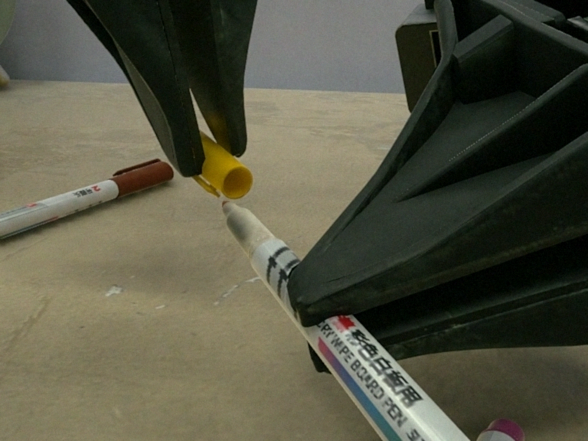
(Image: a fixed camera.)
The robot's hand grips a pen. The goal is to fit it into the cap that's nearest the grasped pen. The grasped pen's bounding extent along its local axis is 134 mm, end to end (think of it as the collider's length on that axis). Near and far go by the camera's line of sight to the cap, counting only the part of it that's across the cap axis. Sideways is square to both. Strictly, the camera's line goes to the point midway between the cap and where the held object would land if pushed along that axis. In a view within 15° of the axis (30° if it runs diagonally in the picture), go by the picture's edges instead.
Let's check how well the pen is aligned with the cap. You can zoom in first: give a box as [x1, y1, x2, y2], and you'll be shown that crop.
[150, 140, 300, 290]
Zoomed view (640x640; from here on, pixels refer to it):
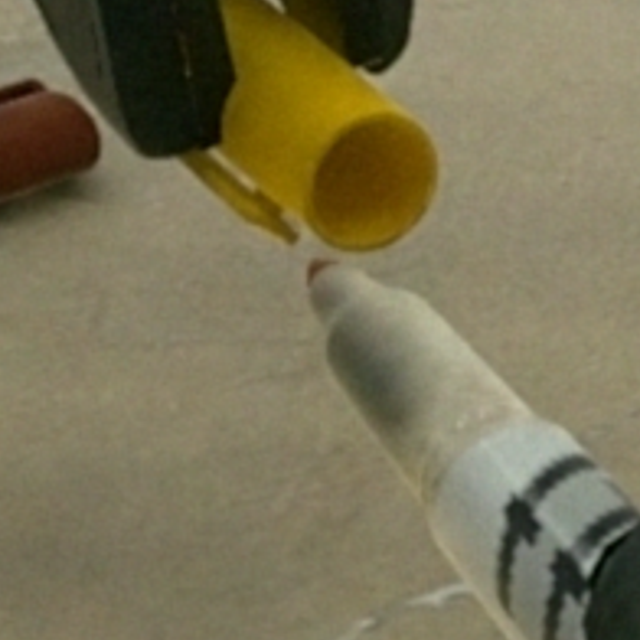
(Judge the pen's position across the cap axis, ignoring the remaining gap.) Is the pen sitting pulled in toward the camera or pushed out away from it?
Pulled in toward the camera, 3.8 mm.
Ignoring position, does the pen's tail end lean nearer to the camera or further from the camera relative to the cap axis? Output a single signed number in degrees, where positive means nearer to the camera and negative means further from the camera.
6
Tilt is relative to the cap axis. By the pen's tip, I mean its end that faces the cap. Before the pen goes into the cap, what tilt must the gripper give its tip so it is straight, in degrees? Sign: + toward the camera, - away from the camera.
+6°
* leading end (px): [315, 266]
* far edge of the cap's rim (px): [411, 219]
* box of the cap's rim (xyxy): [312, 122, 430, 243]
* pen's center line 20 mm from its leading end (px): [421, 391]
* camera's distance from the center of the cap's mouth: 19.1 cm
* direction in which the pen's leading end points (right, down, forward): [-0.42, -0.41, 0.81]
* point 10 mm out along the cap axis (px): [437, 238]
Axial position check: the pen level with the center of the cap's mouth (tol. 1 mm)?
no
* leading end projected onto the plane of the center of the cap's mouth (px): [273, 226]
